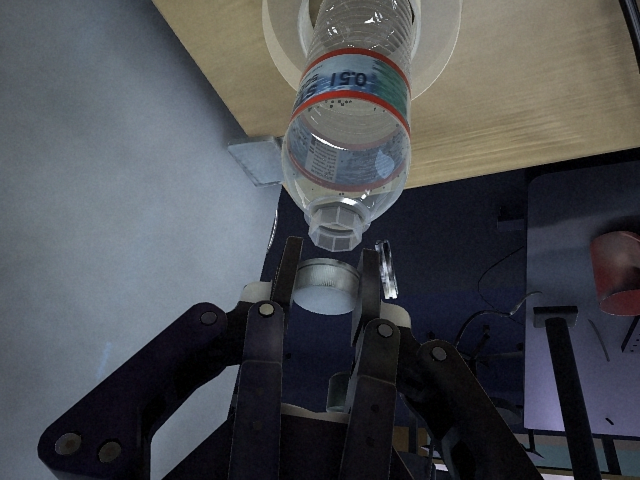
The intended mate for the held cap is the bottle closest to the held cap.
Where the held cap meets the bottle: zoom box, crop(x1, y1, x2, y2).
crop(280, 200, 420, 340)
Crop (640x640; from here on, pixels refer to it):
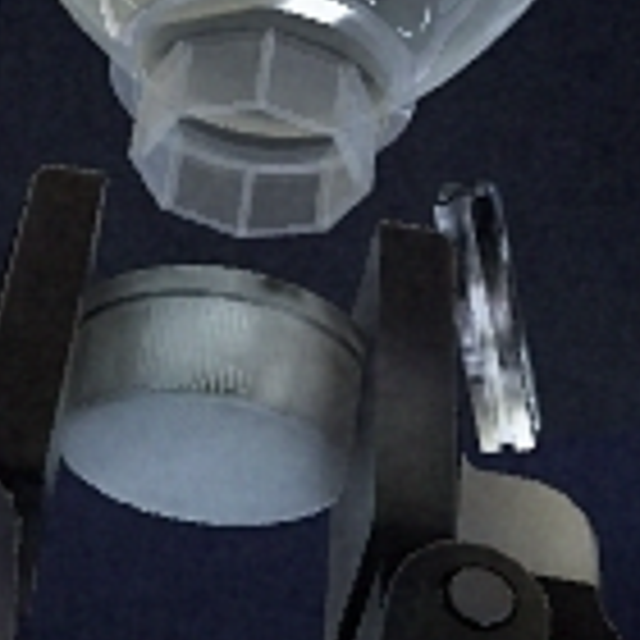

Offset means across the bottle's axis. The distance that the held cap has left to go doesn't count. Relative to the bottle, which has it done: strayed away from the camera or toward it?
away

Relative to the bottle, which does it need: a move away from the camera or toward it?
toward

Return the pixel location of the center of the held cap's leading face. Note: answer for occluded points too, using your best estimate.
(219, 346)

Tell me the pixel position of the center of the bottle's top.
(250, 172)

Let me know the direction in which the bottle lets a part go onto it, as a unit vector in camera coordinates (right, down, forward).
[0.13, -0.82, 0.56]

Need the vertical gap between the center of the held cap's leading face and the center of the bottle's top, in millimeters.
16 mm

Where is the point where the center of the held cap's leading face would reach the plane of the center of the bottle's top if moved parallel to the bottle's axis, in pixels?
(239, 201)

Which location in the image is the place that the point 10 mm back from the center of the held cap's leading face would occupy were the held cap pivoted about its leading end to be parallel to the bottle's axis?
(206, 442)
